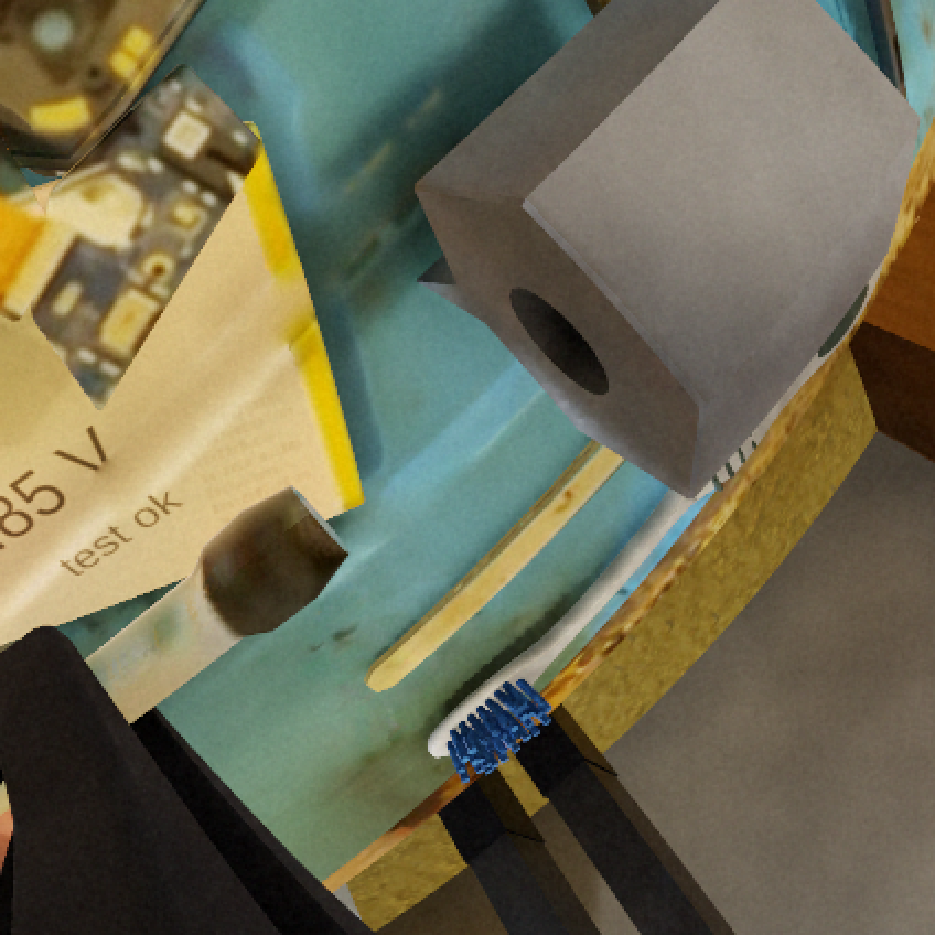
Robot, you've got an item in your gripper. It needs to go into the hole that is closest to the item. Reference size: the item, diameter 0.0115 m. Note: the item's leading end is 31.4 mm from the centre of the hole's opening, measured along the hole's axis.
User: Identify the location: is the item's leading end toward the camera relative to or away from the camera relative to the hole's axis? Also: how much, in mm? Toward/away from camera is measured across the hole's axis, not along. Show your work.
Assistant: Leading end at (320, 519), hole at (558, 342)
Gap along the axis ≈ 31.4 mm
Pushed straight in, it lands at (549, 306)
Its miss has a component of 17.6 px toward the camera
Scale that way ≈ 2.79 px/mm
Offset = 17.6 / 2.79 = 6.3 mm
Answer: 6.3 mm toward

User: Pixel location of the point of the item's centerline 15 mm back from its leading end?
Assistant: (206, 615)

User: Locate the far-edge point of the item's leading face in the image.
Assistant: (323, 517)

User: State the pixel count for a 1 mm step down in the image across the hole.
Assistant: 9.2

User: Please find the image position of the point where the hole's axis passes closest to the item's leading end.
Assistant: (344, 540)
